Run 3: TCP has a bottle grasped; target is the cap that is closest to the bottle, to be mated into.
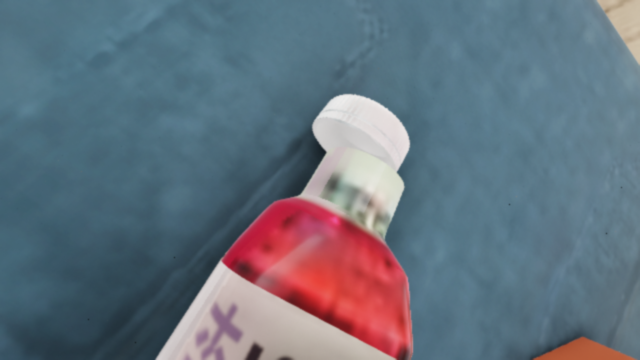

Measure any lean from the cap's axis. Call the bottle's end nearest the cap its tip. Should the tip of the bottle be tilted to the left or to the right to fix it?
The tip should be tilted to the right.
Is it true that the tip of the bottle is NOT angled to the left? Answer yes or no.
no
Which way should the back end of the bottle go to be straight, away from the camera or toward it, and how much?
Away from the camera, 2 degrees.
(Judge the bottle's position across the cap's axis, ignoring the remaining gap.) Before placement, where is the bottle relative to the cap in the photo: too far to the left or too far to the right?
It's too far to the right.
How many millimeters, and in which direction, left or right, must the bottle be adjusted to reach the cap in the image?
8.6 mm, left
